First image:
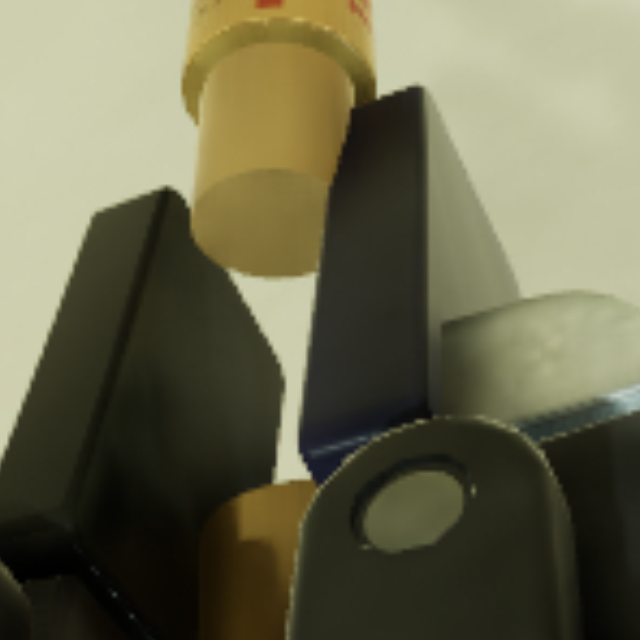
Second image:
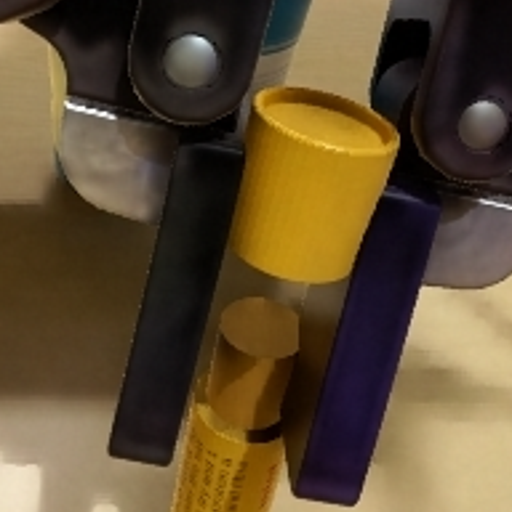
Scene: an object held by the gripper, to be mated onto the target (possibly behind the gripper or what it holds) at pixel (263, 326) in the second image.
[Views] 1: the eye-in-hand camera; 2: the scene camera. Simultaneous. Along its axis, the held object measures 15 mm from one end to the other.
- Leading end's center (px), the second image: [288, 241]
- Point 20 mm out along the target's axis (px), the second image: [293, 199]
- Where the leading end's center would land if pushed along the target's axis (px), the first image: [316, 297]
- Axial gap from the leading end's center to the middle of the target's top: 20 mm
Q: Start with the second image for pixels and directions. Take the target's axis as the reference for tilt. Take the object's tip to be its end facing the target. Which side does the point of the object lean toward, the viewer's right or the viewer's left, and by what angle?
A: The viewer's left, 3°
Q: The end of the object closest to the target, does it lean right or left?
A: It leans left.
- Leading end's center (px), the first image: [318, 538]
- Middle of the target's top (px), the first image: [274, 226]
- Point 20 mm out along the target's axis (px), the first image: [268, 483]
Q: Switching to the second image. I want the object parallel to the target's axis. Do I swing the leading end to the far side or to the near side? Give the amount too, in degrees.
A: 3° to the far side
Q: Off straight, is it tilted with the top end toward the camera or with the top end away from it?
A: Top away
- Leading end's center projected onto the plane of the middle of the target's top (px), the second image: [256, 373]
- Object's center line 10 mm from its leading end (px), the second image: [313, 161]
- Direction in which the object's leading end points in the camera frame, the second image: [-0.24, 0.89, 0.40]
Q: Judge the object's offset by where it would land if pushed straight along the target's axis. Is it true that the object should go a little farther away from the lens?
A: Yes
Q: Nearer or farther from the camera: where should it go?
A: farther
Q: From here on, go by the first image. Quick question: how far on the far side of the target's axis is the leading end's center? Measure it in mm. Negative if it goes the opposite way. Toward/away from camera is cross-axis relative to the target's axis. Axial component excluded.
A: 8
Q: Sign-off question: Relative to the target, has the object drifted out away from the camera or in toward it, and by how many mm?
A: Out away from the camera, 8 mm
